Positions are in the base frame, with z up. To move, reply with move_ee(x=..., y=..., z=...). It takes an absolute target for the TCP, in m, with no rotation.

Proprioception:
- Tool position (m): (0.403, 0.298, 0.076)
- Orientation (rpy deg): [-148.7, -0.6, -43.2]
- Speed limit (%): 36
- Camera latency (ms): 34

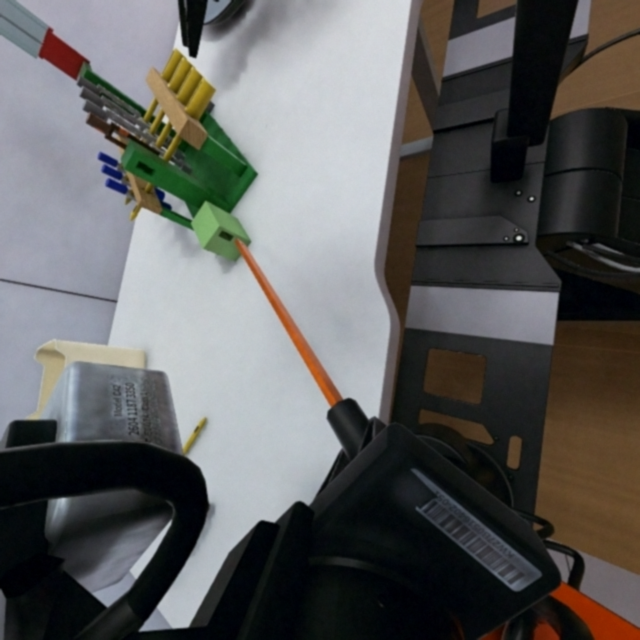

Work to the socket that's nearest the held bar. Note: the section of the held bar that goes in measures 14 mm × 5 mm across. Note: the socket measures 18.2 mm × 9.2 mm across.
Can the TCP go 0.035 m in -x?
move_ee(x=0.368, y=0.298, z=0.076)
